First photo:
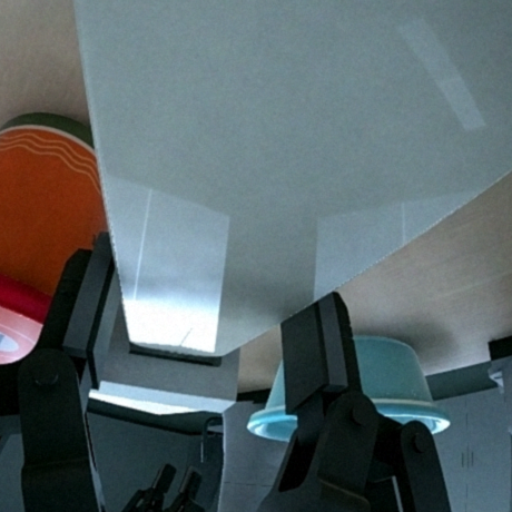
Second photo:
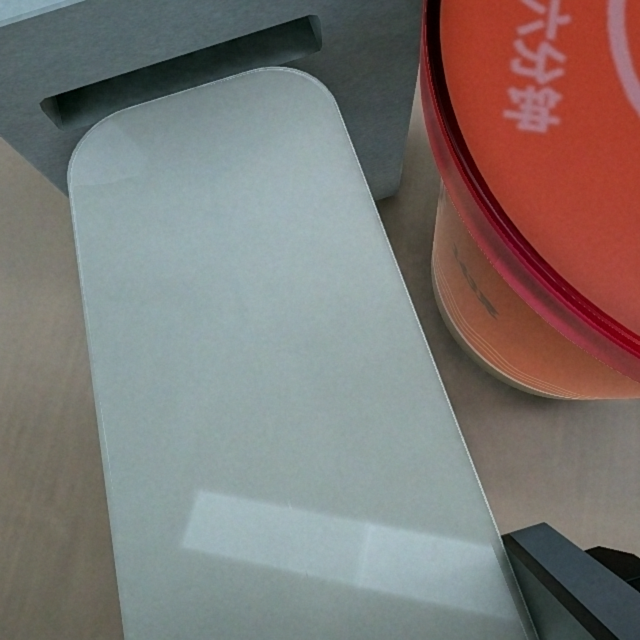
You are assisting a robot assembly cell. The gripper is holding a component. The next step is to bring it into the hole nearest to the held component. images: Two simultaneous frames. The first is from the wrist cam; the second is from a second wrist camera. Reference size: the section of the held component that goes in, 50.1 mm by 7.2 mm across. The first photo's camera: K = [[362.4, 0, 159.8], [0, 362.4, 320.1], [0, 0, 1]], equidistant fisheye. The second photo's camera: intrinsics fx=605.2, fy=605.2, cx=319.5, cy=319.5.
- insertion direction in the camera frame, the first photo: [-0.05, 0.39, 0.92]
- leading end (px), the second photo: [192, 99]
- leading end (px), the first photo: [175, 346]
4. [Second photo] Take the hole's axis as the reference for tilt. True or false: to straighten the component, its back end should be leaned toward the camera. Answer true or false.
false
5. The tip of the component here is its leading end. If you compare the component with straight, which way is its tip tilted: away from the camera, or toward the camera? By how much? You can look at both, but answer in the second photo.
Away from the camera, 10 degrees
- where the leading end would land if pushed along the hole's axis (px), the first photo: [175, 348]
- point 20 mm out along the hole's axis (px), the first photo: [177, 338]
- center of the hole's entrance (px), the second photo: [185, 74]
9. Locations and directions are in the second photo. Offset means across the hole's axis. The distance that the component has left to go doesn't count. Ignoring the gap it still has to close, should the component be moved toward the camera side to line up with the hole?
Yes
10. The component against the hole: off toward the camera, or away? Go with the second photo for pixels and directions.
away
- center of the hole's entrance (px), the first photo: [174, 351]
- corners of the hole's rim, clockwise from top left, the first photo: [128, 334], [222, 349], [221, 367], [124, 352]
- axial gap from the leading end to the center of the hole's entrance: 4.2 mm
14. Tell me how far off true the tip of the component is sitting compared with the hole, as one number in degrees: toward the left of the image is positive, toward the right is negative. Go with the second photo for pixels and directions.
-2°
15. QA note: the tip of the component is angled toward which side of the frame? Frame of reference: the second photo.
Right
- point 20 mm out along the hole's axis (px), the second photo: [213, 166]
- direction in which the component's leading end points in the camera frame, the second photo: [-0.27, -0.88, 0.40]
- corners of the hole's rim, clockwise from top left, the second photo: [34, 101], [319, 11], [322, 50], [62, 133]
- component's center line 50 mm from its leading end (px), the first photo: [187, 327]
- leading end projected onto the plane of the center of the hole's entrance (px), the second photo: [186, 80]
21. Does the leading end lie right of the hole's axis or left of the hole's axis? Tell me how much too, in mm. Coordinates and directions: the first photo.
right, 0.1 mm
